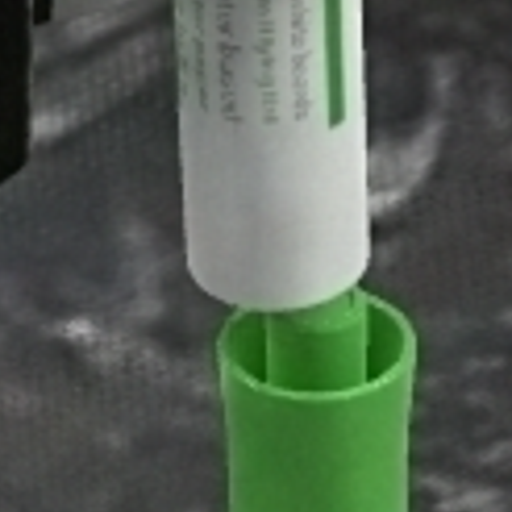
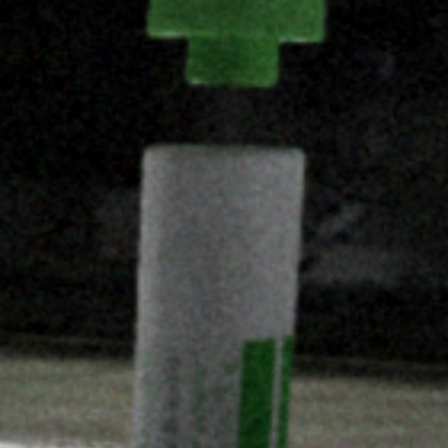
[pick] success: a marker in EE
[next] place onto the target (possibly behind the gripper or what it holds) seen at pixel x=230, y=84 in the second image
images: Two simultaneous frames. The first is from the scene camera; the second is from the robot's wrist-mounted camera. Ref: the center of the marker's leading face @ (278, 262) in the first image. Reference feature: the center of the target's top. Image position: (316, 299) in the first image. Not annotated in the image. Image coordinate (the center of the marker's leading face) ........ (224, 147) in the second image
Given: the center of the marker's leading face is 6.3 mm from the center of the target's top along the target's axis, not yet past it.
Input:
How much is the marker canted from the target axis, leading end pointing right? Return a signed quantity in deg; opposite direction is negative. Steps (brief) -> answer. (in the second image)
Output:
Leading end at (224, 147)
20 mm back along its center line: (214, 337)
If it were straight, that would be at (211, 336)
The difference has a component of 3.1 px right
At about 9.17 px/mm, that's 3.1 / 9.17 = 0.3 mm
Its tail end leans asin(0.3 / 20) = 1° that way, so its leading end points left
=> -1
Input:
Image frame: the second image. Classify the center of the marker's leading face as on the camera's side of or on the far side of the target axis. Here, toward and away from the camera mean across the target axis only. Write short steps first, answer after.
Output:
The second image: leading end at (224, 147), target at (230, 84)
The first image: leading end at (278, 262), target at (316, 299)
Let g be the gap along the axis, d the offset away from the second image's camera, and s the offset to the right in the second image
s ≈ -0.3 mm
In the second image it looks 6.3 mm out along the axis: 1.0 g = 6.3
In the first image it looks -3.5 mm across the axis (right is positive): 0.81 d - 0.59 s = -3.5
Solving: g = 6.3 mm, d = -4.5 mm
=> camera's side
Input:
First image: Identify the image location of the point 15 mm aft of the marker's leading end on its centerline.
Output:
(272, 128)
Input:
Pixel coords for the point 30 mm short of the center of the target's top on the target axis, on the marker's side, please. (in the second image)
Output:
(212, 362)
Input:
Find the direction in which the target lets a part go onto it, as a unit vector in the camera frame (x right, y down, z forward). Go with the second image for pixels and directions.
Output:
[0.03, -0.95, -0.30]
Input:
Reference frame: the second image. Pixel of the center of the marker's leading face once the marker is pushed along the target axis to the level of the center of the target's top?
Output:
(228, 85)
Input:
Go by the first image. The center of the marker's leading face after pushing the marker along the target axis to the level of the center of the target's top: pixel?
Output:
(279, 317)
